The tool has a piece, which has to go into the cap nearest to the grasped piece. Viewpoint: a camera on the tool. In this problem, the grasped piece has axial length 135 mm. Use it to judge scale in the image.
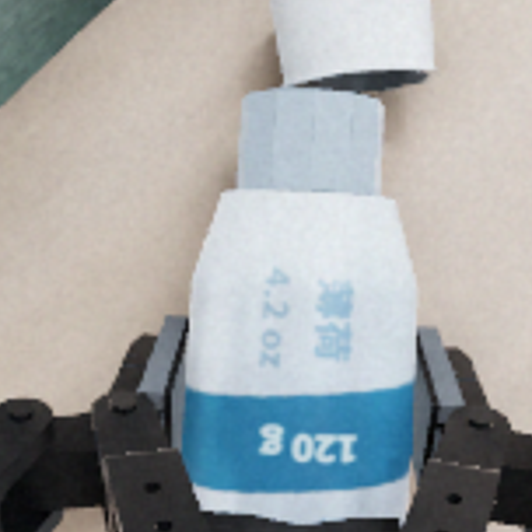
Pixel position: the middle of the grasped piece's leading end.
[312, 102]
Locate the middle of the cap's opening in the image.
[359, 83]
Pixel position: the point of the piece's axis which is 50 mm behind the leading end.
[302, 321]
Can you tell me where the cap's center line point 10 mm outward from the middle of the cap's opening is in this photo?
[364, 124]
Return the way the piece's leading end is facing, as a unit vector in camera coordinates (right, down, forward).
[0.05, -0.98, 0.17]
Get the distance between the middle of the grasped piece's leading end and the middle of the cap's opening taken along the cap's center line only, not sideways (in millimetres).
4.6 mm
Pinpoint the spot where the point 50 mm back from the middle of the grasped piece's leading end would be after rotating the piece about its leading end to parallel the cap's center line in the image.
[333, 318]
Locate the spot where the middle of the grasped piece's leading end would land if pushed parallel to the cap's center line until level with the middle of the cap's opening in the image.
[311, 82]
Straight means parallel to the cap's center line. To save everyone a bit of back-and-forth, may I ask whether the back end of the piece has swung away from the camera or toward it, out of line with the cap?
Toward
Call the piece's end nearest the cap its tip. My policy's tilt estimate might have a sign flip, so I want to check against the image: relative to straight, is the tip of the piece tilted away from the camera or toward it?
The tip is tilted away from the camera.
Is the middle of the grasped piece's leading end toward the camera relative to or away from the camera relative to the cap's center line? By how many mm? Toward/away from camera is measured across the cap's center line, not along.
Hard to tell from this view: somewhere between 24.0 mm toward and 0.0 mm. I'd look again from closer, or from another side.
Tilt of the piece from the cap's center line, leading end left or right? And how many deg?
Right, 8°
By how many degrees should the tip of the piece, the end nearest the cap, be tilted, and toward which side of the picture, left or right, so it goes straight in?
8° to the left
